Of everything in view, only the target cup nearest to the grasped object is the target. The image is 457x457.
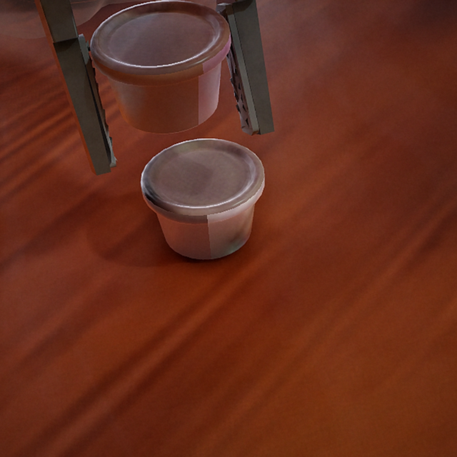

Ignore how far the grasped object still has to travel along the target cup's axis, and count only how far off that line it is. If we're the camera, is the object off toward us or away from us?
toward us

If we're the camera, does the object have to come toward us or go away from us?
away from us

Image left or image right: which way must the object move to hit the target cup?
Image right

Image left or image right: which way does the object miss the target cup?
Image left

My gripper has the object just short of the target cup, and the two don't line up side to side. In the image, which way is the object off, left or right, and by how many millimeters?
Left, 7.9 mm
